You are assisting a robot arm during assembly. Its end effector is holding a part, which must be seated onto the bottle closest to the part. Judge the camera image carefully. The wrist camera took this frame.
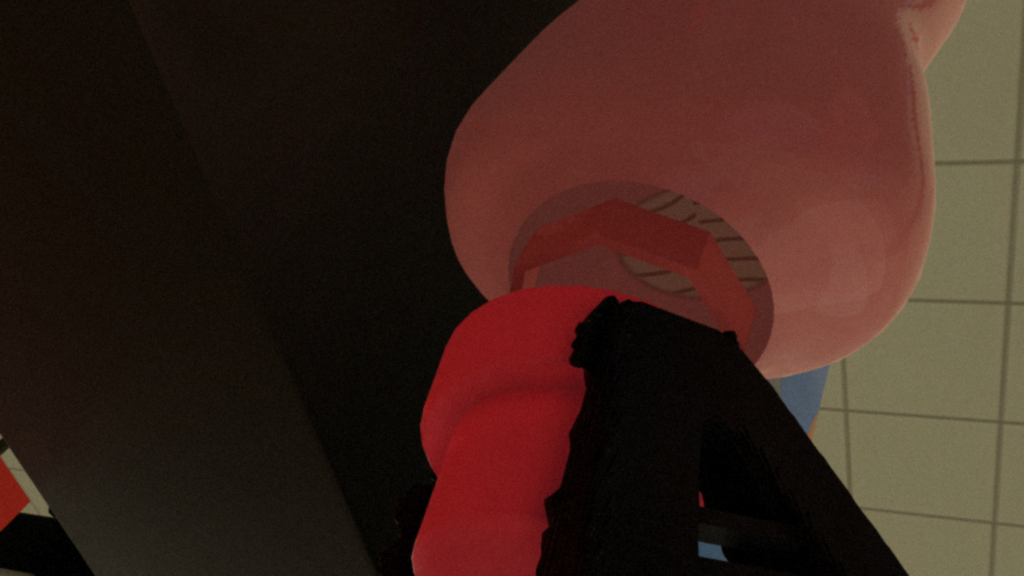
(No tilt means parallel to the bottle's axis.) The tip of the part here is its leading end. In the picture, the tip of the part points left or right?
left

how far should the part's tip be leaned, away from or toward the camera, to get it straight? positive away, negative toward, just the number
+3°

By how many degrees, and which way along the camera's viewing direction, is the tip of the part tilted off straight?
3° toward the camera

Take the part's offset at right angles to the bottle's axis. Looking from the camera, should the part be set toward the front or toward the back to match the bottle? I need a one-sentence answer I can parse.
It should be set toward the front.
